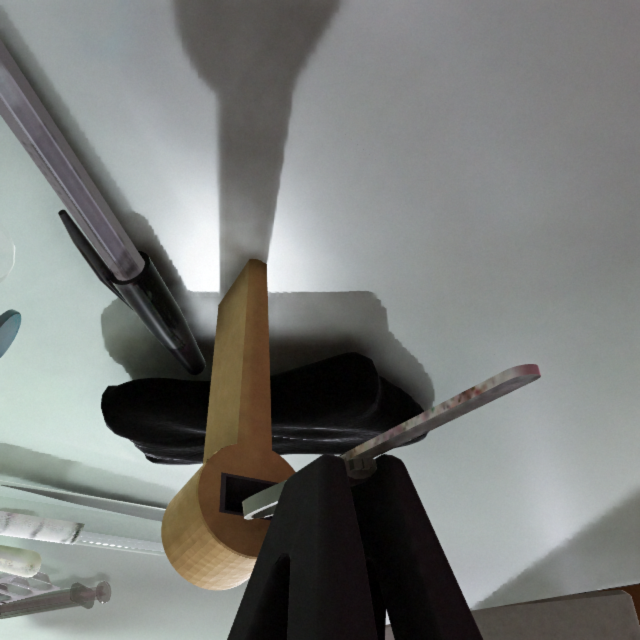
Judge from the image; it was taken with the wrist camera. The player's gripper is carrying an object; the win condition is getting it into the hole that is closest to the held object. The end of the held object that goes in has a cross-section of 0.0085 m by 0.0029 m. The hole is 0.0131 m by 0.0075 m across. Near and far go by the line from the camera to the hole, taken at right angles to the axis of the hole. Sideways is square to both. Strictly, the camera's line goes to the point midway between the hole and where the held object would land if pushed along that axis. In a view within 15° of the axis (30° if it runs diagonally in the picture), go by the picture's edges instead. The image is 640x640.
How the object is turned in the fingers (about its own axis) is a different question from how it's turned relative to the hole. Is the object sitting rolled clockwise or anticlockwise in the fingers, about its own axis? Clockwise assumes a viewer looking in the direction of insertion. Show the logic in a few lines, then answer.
Across its leading end, its midline runs from (252, 504) to (254, 518)
Square in the fingers, that would run from (254, 504) to (252, 518)
So it's rolled about 14° anticlockwise
=> Anticlockwise
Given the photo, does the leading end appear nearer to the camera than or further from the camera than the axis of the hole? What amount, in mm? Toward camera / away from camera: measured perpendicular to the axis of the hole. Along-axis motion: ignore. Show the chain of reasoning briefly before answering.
Leading end at (253, 511), hole at (254, 497)
Gap along the axis ≈ 5.8 mm
Pushed straight in, it lands at (242, 521)
Its miss has a component of 24.6 px nearer to the camera
Scale that way ≈ 4.2 px/mm
Offset = 24.6 / 4.2 = 5.9 mm
=> 5.9 mm nearer
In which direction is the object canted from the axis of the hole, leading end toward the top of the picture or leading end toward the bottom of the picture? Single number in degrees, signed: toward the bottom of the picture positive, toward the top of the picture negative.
-6
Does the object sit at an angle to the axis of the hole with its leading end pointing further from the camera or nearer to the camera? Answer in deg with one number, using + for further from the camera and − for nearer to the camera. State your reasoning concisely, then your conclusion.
If it were straight, the object would be seen about 32° from end-on
It's seen about 24° from end-on
Its back end leans 32 - 24 = 8° nearer to the camera, so its leading end points further from the camera
=> +8
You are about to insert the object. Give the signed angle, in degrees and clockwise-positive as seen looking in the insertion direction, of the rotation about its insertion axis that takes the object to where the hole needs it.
+13°
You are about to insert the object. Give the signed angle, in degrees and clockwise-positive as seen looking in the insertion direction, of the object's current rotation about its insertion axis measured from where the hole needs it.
-13°
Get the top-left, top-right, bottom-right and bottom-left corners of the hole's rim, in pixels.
(226, 476), (282, 486), (282, 519), (224, 509)
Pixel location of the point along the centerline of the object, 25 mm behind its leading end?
(307, 484)
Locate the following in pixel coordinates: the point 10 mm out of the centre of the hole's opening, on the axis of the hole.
(274, 479)
